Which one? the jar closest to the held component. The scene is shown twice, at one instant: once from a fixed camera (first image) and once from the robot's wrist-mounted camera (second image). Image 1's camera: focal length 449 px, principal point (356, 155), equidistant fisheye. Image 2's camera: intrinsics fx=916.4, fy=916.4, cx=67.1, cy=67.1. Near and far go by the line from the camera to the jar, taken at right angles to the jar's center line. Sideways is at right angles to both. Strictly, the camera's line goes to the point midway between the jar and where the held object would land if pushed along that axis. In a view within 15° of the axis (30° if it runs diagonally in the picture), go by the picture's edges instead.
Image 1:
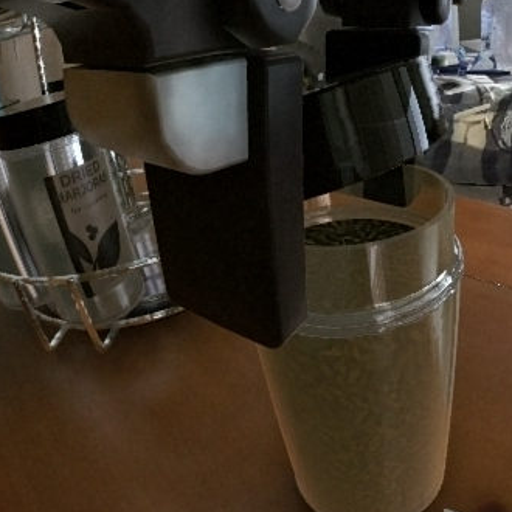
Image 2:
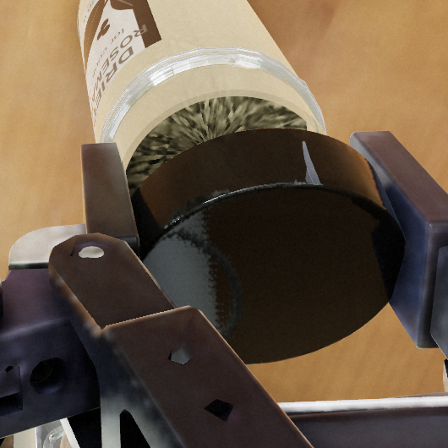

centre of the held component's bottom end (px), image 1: (320, 161)
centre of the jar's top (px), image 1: (344, 194)
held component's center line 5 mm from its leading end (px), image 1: (311, 133)
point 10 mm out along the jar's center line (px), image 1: (339, 141)
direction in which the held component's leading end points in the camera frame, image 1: [0.29, 0.94, 0.20]
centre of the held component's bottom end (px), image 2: (250, 225)
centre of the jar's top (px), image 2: (226, 191)
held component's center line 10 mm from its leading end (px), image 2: (264, 272)
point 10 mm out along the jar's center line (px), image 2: (239, 223)
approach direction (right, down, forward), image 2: [-0.05, -0.40, 0.91]
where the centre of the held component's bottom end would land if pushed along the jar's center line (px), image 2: (241, 202)
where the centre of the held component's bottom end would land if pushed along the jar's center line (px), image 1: (324, 199)
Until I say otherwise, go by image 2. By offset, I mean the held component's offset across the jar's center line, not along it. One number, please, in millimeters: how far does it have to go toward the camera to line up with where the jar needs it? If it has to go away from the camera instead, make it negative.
+3.3 mm
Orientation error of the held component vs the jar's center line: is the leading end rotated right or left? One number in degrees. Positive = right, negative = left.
5
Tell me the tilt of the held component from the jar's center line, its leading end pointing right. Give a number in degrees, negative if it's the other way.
5
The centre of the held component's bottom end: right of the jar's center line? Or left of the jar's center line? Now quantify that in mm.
1.7 mm right
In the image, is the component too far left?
No
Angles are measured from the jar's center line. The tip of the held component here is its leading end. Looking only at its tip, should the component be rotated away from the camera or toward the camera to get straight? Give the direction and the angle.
Away from the camera, 14°
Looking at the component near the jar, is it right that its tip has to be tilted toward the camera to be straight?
No
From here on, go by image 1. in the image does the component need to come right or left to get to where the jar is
right
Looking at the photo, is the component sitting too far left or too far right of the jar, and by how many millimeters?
Too far left, 3.6 mm
